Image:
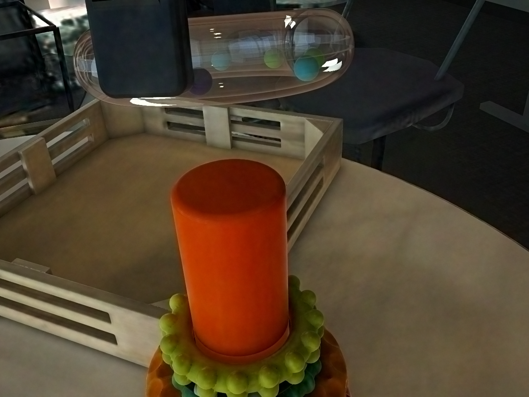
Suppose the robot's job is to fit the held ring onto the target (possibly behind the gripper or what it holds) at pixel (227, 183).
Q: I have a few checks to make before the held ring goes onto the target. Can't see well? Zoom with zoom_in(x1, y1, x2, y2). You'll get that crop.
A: zoom_in(90, 0, 420, 330)
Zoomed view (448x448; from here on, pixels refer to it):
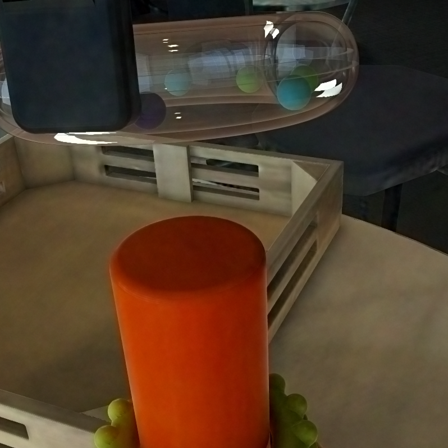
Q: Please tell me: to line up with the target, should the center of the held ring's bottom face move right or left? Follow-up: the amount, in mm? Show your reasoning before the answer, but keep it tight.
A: Bottom at [176, 120], target at [187, 249]
Gap along the axis ≈ 33.5 mm
Pushed straight on, it lands at [187, 244]
Its miss has a component of 1.4 px right
Scale that way ≈ 3.94 px/mm
Offset = 1.4 / 3.94 = 0.4 mm
Answer: 0.4 mm left
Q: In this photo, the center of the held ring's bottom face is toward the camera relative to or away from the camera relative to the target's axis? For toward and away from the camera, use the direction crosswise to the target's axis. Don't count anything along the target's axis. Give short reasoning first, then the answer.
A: Bottom at [176, 120], target at [187, 249]
Gap along the axis ≈ 33.5 mm
Pushed straight on, it lands at [187, 244]
Its miss has a component of 4.7 px away from the camera
Scale that way ≈ 2.06 px/mm
Offset = 4.7 / 2.06 = 2.3 mm
Answer: away
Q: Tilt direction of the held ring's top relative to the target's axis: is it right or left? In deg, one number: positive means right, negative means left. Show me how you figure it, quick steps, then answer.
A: Bottom at [176, 120]
20 mm back along its center line: [167, 29]
If it were straight, that would be at [167, 33]
The difference has a component of 0.1 px left
At about 4.58 px/mm, that's 0.1 / 4.58 = 0.0 mm
Its top leans asin(0.0 / 20) = 0° that way
Answer: 0
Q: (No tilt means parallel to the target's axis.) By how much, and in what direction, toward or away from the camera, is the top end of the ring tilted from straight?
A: 15° away from the camera
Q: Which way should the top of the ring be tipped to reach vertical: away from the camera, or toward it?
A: toward
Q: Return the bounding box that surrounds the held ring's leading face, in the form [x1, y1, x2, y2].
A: [11, 100, 337, 150]
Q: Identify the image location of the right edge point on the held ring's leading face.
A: [333, 107]
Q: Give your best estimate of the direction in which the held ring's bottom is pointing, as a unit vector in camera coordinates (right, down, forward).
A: [0.07, 0.94, 0.32]
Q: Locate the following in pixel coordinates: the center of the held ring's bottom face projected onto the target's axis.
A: [174, 124]
